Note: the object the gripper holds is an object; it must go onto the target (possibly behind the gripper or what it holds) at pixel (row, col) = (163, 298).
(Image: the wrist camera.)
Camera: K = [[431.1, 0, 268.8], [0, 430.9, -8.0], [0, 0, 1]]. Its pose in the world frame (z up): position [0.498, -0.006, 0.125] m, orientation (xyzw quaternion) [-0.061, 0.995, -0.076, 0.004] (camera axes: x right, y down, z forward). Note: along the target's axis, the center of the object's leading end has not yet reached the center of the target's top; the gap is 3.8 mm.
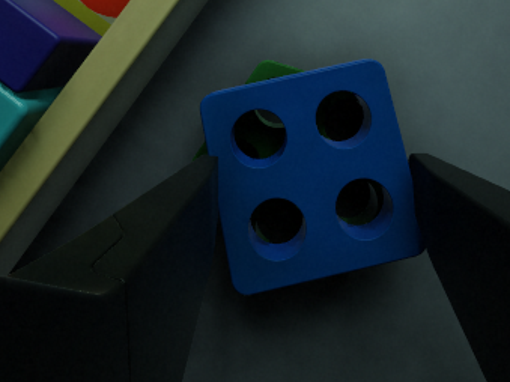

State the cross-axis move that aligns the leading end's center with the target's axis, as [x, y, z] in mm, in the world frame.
[1.9, 0.9, 0.0]
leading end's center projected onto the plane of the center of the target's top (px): [306, 160]
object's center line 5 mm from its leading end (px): [309, 169]

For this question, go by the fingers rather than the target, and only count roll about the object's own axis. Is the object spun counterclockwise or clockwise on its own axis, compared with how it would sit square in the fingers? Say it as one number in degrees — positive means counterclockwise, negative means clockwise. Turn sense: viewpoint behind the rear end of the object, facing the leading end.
+12

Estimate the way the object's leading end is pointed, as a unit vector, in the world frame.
[-0.01, 0.00, -1.00]
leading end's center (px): [307, 164]
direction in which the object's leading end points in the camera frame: [0.00, 0.15, 0.99]

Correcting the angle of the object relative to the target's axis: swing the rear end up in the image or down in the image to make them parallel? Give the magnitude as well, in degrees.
0°

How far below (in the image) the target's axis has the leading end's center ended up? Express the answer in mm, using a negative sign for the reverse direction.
-0.7

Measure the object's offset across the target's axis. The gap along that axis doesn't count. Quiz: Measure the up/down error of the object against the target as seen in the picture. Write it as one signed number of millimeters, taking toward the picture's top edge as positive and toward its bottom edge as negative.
+0.7 mm

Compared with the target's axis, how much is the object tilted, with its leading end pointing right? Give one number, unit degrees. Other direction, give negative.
0

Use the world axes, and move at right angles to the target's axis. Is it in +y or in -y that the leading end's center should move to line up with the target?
+y
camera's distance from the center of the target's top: 11.9 cm
